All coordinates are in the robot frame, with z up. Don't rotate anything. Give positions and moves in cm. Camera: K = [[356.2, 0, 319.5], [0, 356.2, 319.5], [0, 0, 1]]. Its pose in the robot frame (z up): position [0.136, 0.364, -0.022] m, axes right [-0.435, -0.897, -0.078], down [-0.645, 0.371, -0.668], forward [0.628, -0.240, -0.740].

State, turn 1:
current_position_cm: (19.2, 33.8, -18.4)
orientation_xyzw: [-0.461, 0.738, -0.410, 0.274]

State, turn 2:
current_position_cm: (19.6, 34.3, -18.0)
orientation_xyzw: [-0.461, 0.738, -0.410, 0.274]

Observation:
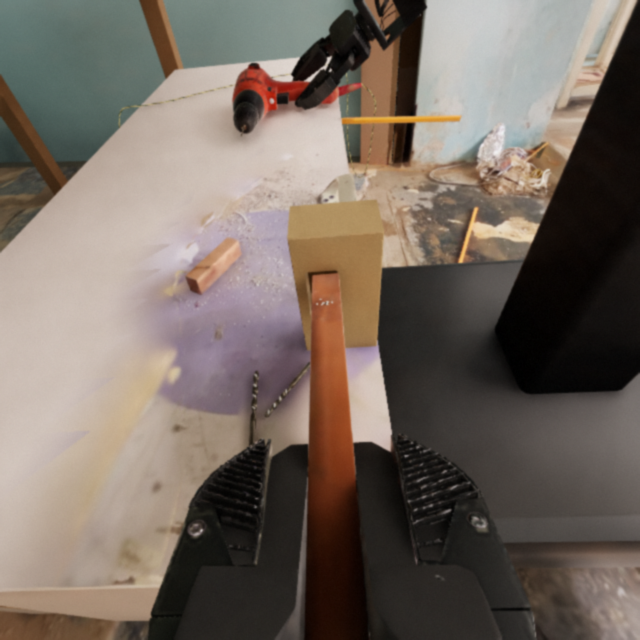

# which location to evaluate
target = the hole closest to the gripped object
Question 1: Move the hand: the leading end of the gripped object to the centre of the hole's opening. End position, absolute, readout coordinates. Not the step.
(20.2, 34.4, -18.2)
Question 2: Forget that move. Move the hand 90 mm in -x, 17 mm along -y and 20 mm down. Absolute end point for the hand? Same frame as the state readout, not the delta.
(10.6, 32.6, -20.0)
